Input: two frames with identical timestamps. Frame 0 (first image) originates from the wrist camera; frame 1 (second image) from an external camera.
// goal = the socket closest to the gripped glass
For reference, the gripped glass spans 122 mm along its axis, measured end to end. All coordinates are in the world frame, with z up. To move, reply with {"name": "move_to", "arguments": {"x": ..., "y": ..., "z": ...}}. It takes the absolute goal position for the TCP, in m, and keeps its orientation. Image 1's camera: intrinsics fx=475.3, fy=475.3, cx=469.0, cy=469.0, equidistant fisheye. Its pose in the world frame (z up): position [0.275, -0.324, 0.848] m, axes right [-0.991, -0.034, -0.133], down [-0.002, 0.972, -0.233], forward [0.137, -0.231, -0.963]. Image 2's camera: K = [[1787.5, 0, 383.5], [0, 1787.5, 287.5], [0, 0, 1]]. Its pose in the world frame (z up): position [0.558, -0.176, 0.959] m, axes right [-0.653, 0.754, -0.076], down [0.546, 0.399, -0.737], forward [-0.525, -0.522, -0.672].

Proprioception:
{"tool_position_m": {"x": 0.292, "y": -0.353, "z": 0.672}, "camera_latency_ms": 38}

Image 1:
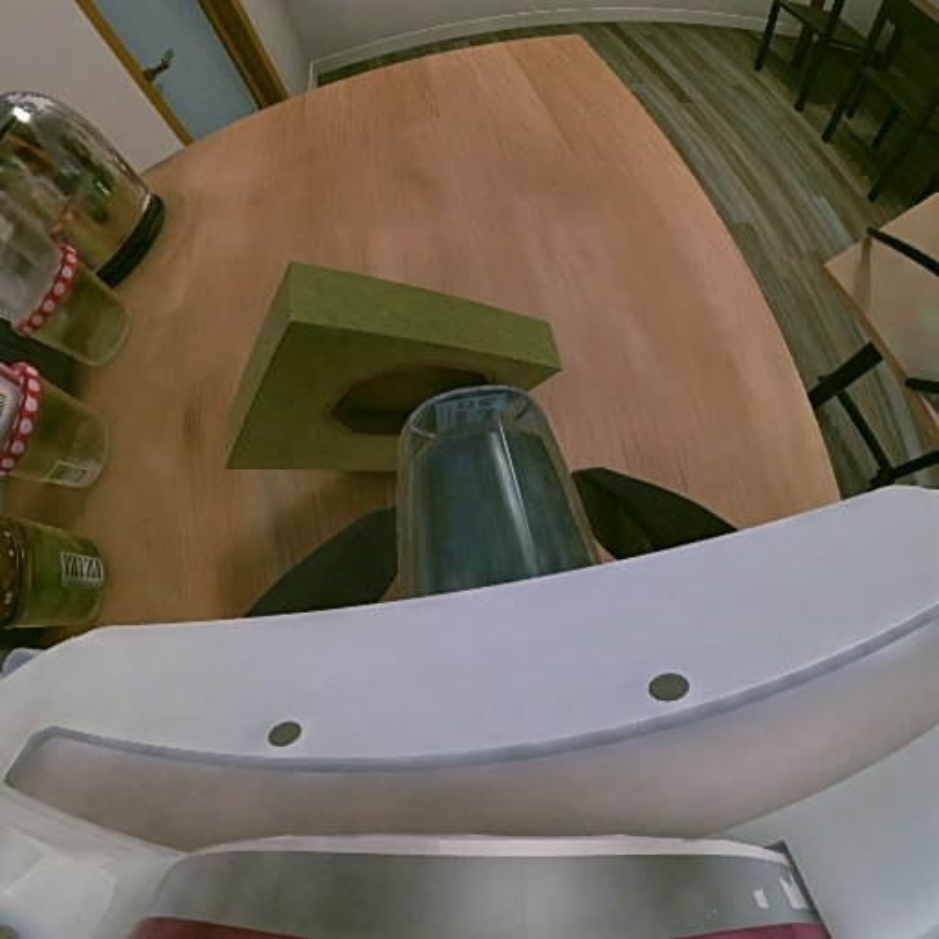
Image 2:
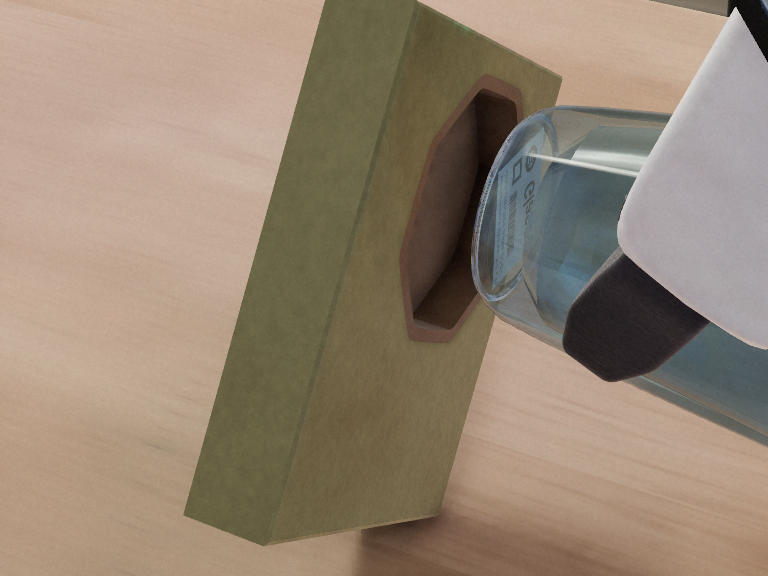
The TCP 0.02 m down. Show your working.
Now at {"x": 0.292, "y": -0.353, "z": 0.672}
Move by {"x": 0.000, "y": 0.000, "z": -0.020}
x: 0.292 + 0.000 = 0.292
y: -0.353 + 0.000 = -0.353
z: 0.672 - 0.020 = 0.652
=> {"name": "move_to", "arguments": {"x": 0.292, "y": -0.353, "z": 0.652}}
